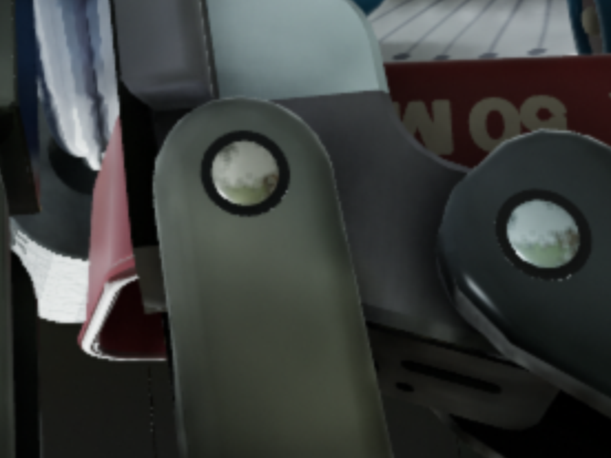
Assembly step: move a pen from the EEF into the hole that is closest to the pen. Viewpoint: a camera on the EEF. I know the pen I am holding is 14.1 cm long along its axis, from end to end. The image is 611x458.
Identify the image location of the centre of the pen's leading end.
(97, 156)
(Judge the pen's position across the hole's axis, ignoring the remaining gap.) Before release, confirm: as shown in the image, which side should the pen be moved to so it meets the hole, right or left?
Left
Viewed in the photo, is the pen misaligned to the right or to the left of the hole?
Right
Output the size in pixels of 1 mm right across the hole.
7.7
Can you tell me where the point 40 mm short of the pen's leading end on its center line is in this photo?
(78, 17)
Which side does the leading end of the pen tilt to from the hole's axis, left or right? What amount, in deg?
Right, 9 degrees
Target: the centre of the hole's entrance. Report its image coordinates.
(92, 147)
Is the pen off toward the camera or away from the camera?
toward the camera
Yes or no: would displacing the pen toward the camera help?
No
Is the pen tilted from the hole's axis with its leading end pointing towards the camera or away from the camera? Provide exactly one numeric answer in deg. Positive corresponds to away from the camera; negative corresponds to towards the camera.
-1
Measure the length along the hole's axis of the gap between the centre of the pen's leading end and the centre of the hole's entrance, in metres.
0.0063 m
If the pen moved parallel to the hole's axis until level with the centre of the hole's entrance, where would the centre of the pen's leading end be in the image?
(92, 171)
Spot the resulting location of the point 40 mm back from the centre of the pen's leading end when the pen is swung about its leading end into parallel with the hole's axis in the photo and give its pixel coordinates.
(135, 40)
